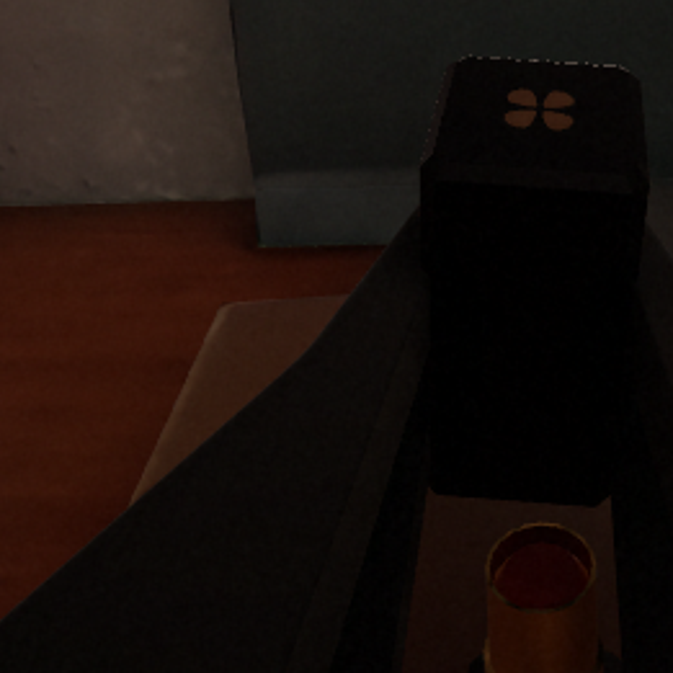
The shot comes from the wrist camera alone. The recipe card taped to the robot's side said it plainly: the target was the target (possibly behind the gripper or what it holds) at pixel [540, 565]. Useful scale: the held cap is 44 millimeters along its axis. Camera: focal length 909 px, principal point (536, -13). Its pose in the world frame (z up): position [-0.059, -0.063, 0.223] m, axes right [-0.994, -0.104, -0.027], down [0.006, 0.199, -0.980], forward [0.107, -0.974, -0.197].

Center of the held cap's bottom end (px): (521, 418)
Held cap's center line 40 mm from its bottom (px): (537, 141)
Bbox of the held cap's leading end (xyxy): [420, 342, 611, 508]
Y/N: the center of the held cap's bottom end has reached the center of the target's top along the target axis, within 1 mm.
No
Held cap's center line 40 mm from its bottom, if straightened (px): (510, 95)
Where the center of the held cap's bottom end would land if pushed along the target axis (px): (526, 543)
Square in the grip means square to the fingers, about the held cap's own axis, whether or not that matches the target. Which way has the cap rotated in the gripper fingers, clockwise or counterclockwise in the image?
Clockwise
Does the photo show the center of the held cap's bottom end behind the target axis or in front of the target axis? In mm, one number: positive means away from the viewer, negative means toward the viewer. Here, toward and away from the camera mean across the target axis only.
+3.3
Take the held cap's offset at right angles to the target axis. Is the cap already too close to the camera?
No
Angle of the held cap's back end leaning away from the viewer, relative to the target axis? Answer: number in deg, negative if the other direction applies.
-15
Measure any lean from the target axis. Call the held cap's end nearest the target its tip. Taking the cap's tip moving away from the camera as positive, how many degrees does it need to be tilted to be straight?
-15°
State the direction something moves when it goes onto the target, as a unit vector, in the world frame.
[0.00, 0.00, -1.00]
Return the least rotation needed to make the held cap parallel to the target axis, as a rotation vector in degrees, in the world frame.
[14, 6, 0]
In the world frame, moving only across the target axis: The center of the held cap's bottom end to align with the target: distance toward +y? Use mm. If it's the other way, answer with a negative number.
+3.1
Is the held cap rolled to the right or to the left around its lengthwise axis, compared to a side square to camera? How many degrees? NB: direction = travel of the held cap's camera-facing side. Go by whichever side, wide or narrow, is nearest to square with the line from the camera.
Left, 1°
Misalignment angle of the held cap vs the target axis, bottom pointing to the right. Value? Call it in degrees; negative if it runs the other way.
-4
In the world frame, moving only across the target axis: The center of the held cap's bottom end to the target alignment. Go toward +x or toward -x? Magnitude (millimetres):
-x, 2.1 mm
